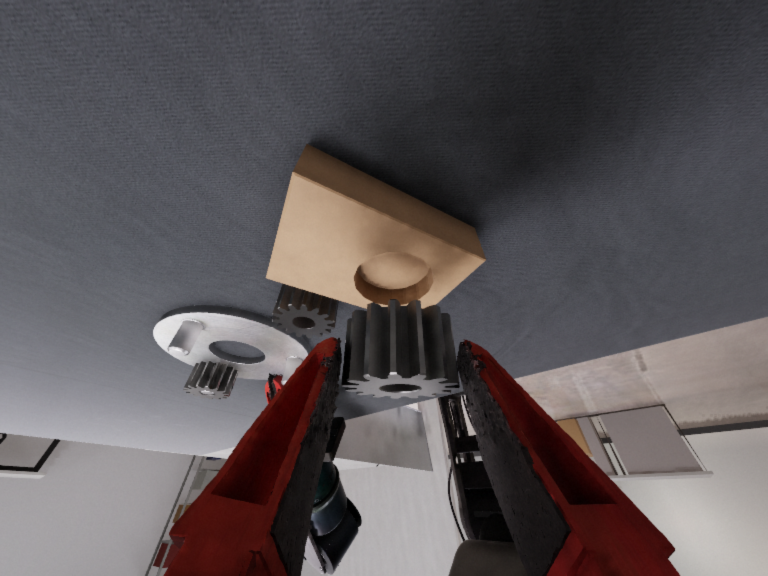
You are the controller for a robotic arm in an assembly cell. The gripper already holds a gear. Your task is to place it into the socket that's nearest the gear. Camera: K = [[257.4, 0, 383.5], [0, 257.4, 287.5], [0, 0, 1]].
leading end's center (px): (398, 323)
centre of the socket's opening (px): (393, 281)
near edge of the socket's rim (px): (392, 251)
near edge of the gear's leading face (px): (398, 298)
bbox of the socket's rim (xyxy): [354, 252, 433, 305]
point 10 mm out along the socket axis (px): (393, 296)
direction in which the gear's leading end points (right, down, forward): [0.01, -0.84, 0.53]
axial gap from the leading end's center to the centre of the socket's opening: 37 mm
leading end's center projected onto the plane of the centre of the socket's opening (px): (396, 262)
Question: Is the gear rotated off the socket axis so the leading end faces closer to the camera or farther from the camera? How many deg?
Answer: 8° closer
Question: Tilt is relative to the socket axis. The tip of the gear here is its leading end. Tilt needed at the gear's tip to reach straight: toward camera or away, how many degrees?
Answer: Away, 8°
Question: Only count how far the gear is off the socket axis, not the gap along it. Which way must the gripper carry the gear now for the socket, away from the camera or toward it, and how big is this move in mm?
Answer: Away from the camera, 15 mm.
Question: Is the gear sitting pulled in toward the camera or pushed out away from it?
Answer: Pulled in toward the camera, 15 mm.
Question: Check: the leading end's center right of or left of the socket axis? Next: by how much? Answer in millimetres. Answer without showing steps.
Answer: 2 mm right
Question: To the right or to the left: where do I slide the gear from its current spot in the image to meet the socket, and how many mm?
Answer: To the left, 2 mm
